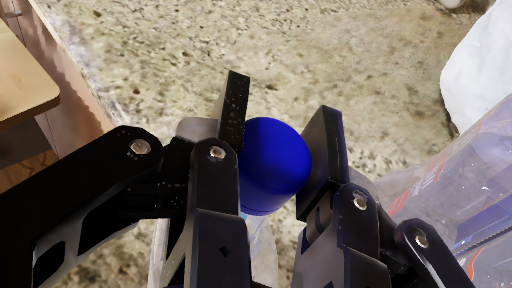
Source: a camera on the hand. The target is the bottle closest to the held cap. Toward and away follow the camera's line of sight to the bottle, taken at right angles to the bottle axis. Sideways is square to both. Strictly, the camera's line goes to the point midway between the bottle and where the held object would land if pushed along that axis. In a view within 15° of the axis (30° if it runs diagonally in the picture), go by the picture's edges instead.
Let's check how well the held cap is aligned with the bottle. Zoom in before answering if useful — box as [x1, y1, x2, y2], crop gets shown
[170, 108, 350, 288]
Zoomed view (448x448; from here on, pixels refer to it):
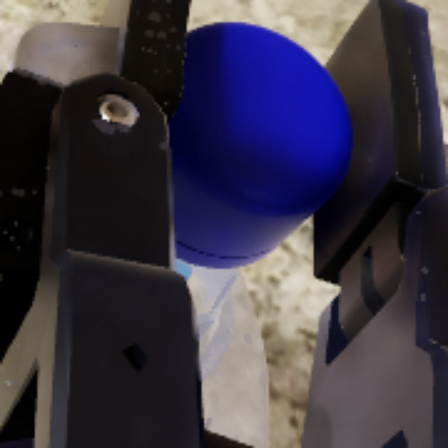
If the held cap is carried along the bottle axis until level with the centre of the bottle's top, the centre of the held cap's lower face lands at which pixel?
(168,248)
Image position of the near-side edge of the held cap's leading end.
(165,254)
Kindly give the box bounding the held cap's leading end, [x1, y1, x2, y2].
[108, 90, 295, 270]
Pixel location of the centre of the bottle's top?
(168,262)
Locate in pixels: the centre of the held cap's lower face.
(204,175)
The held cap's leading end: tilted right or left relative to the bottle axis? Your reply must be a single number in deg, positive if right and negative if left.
-7
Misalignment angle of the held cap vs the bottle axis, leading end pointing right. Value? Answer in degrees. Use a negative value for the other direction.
-7
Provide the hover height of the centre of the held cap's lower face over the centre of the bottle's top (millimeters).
25.6 mm
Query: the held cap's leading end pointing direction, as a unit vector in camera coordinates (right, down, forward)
[-0.38, 0.53, 0.76]
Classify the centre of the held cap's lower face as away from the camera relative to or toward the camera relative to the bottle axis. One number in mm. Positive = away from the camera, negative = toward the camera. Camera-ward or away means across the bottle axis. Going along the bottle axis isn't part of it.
2.1
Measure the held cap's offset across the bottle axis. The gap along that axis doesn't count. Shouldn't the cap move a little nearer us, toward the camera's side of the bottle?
Yes
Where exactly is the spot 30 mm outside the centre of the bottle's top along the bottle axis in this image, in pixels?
(213,175)
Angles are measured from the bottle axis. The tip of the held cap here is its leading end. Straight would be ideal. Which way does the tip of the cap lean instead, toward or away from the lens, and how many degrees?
Toward the lens, 4°
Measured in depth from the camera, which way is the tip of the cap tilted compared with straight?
Toward the camera
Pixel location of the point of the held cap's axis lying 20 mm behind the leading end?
(262,104)
